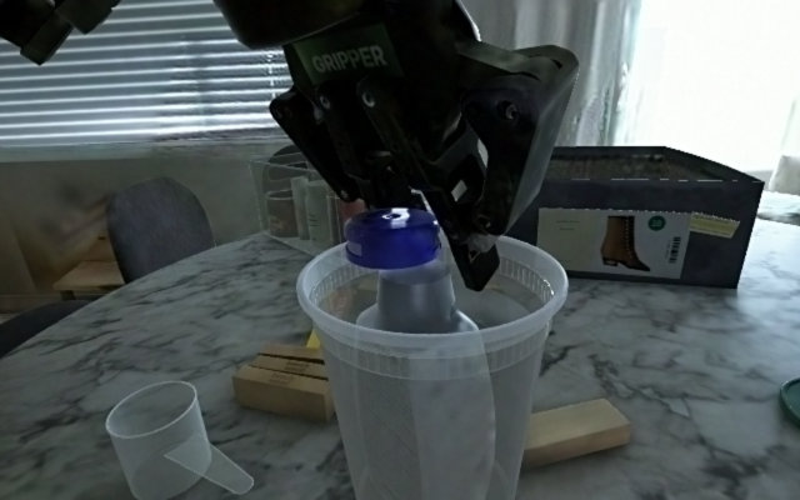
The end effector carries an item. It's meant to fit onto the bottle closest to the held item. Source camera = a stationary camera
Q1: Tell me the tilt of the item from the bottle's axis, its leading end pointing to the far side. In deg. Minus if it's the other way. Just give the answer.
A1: -1

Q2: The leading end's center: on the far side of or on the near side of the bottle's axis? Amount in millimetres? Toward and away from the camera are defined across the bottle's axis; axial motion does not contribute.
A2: Far side, 2 mm

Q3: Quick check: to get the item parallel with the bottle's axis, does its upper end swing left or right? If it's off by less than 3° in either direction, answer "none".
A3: none

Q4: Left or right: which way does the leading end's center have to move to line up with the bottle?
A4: Right

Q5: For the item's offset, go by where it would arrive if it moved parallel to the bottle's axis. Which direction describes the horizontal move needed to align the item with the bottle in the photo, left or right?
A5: Right

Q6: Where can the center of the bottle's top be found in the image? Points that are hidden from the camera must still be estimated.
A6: x=414, y=269

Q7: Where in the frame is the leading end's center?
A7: x=393, y=252

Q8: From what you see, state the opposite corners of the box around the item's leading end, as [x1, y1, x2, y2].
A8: [346, 237, 440, 270]

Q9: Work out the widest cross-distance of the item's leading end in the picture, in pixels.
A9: 94 px

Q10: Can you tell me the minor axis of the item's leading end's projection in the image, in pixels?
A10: 32 px

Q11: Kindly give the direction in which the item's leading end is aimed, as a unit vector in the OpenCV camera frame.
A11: [0.04, 0.94, 0.33]

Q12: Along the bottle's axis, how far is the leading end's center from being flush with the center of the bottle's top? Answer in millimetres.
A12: 8 mm

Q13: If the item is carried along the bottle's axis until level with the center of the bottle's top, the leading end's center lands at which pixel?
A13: x=394, y=268
